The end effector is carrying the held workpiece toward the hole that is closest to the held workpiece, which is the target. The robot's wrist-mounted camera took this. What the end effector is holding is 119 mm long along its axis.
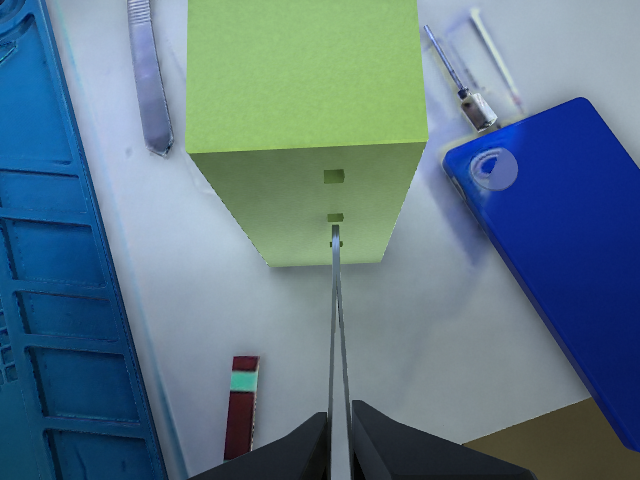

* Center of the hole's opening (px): (335, 217)
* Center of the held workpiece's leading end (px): (335, 226)
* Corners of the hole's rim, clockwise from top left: (325, 214), (343, 213), (343, 221), (326, 222)
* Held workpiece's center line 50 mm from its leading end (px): (339, 398)
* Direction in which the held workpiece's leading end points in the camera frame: [-0.01, -0.94, 0.35]
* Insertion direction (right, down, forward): [-0.04, -0.97, 0.22]
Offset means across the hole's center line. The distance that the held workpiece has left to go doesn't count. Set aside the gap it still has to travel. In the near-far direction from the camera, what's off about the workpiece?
It's too near the camera.
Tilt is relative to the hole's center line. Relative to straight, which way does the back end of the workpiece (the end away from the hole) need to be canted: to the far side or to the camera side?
Far side
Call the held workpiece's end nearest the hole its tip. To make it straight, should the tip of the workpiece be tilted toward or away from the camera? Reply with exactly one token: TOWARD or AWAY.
TOWARD
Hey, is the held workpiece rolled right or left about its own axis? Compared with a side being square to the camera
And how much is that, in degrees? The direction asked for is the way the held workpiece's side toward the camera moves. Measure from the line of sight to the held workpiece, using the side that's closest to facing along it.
Left, 0.1°
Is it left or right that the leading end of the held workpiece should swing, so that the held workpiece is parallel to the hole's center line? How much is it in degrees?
Left, 1.2°
